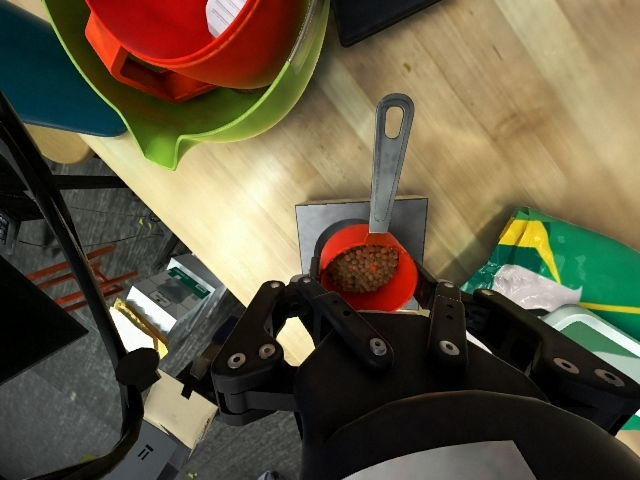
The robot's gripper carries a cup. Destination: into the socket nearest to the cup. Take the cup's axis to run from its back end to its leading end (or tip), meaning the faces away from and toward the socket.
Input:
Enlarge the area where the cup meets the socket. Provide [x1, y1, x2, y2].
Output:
[280, 180, 470, 370]
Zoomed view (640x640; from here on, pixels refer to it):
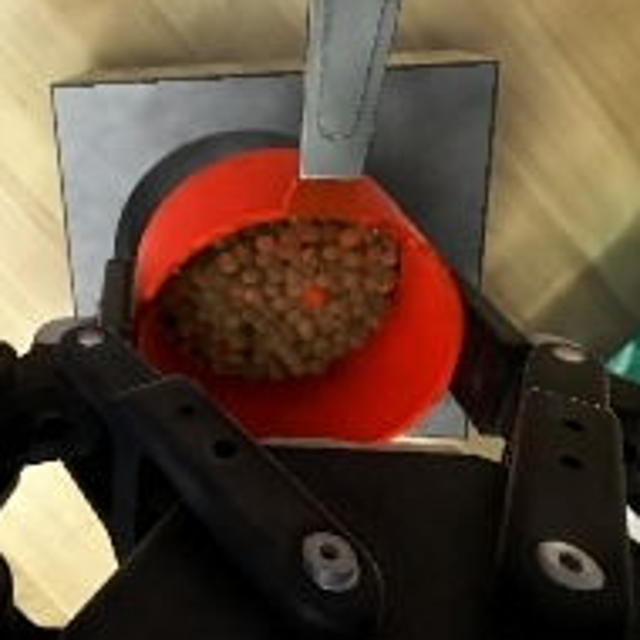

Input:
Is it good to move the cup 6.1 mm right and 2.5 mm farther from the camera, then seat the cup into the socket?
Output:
No. That move goes the wrong way. Tilt the cup's back end 9.0 degrees left and 10.1 degrees closer to the camera, pivoting on its leading end. Move the cup 6.1 mm left and 2.5 mm farther from the camera. Then push it straight in.

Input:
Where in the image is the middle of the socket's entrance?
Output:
[247, 264]

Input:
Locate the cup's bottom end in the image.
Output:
[269, 271]

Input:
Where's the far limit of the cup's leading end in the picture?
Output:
[263, 375]

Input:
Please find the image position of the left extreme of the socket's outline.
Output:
[114, 260]

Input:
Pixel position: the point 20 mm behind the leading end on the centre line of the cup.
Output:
[283, 317]

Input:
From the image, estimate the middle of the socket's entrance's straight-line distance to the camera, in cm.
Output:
18.7 cm

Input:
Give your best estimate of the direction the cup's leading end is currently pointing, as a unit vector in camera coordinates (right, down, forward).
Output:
[0.02, -0.45, 0.90]

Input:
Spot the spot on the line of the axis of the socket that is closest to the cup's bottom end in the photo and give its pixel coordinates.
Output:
[246, 279]

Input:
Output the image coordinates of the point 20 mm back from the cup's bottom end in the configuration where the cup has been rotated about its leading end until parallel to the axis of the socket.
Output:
[270, 304]

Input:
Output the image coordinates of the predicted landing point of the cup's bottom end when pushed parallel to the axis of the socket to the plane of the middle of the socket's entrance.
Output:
[269, 257]
